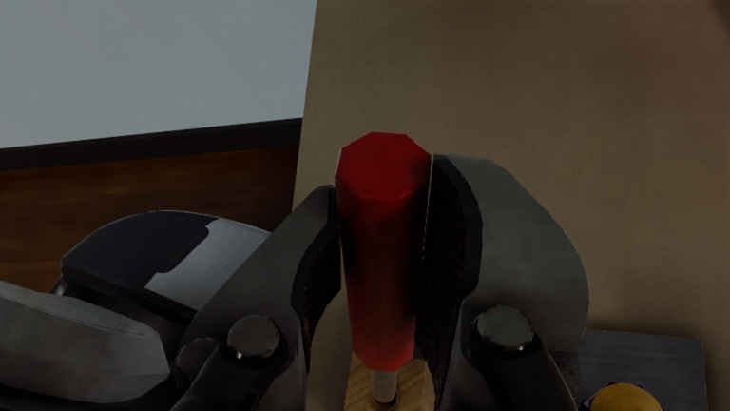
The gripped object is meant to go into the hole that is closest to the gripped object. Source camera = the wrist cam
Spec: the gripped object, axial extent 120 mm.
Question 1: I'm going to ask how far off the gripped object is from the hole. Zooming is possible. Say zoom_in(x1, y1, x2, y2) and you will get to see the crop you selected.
zoom_in(300, 281, 430, 411)
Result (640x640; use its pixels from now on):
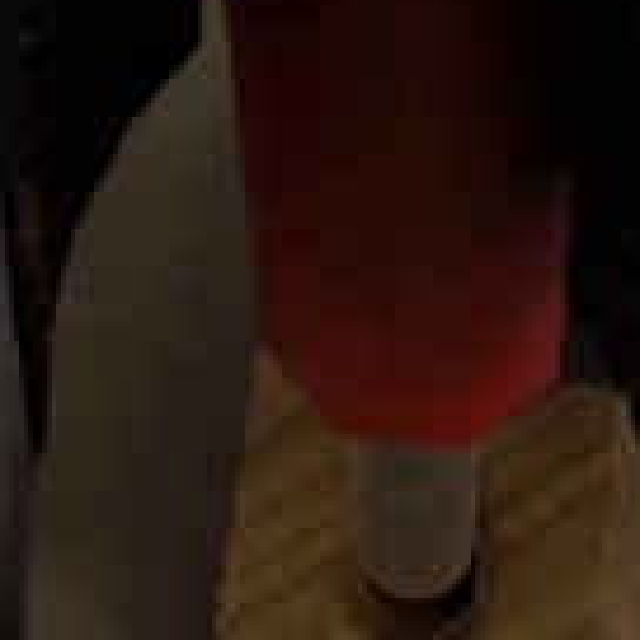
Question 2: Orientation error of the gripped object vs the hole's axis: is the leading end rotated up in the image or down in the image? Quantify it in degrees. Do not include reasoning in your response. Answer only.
down, 14°
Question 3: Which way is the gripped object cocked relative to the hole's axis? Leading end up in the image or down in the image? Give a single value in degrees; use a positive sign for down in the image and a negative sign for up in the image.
+14
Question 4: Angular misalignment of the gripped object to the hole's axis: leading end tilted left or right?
left
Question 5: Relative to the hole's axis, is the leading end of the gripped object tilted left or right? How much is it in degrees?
left, 13°
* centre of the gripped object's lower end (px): (415, 544)
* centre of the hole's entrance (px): (409, 562)
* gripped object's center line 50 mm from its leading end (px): (414, 237)
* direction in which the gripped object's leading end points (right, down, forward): [0.03, 0.63, 0.78]
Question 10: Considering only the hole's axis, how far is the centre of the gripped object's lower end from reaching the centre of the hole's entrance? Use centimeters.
Unclear when looking along the axis: roughly 0 to 2 cm. A look from the side would help.
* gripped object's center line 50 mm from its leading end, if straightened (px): (218, 456)
